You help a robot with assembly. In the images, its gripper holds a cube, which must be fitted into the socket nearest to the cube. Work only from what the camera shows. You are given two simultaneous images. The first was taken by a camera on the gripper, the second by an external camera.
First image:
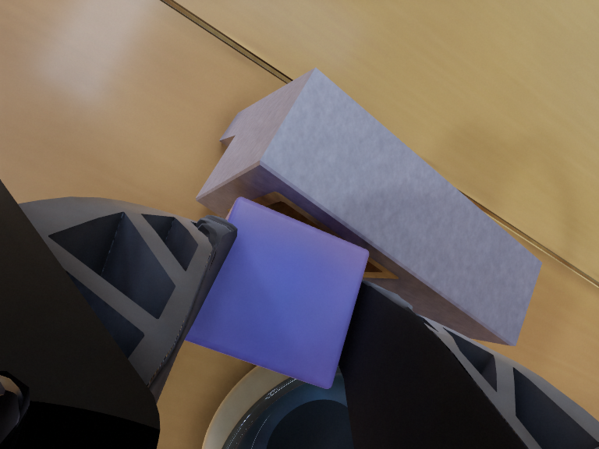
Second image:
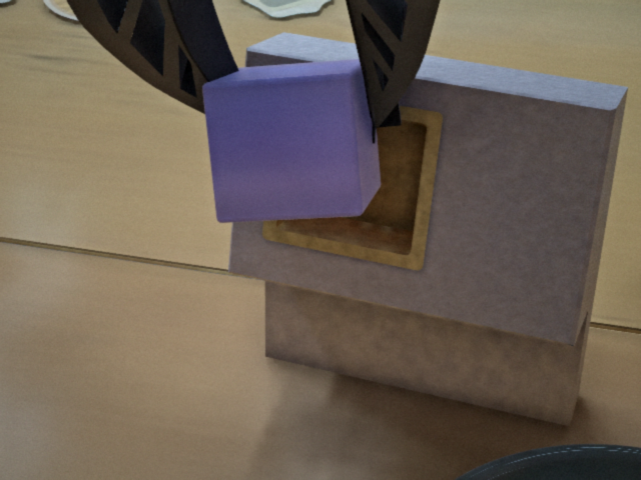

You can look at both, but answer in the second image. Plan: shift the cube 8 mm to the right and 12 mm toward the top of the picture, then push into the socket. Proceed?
Not yet. That move goes the wrong way. Swing the cube's back end 8° to the left and 3° toward the bottom of the picture, pivoting on its leading end. Turn it 12° clockwise, as seen from its back end. Move the cube 8 mm to the right and 12 mm toward the bottom of the picture. Then push it straight in.
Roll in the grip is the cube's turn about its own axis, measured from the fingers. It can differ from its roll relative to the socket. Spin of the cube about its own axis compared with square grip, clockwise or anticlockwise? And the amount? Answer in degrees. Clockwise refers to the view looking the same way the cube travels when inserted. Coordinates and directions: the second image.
clockwise, 1°
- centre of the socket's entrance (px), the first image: (305, 241)
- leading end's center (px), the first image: (288, 237)
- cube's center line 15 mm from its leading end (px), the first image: (266, 298)
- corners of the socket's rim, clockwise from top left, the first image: (238, 215), (282, 200), (383, 272), (323, 271)
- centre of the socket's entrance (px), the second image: (349, 178)
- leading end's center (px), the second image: (308, 127)
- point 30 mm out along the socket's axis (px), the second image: (305, 214)
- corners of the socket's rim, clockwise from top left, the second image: (287, 99), (427, 124), (410, 256), (275, 229)
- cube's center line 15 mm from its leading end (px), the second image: (295, 139)
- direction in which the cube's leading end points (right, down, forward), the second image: [0.18, -0.24, 0.96]
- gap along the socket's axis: 5 mm
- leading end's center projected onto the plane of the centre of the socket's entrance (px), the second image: (315, 123)
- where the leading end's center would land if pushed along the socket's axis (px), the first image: (298, 219)
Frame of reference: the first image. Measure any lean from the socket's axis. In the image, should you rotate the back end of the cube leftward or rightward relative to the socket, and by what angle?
Leftward, 9°
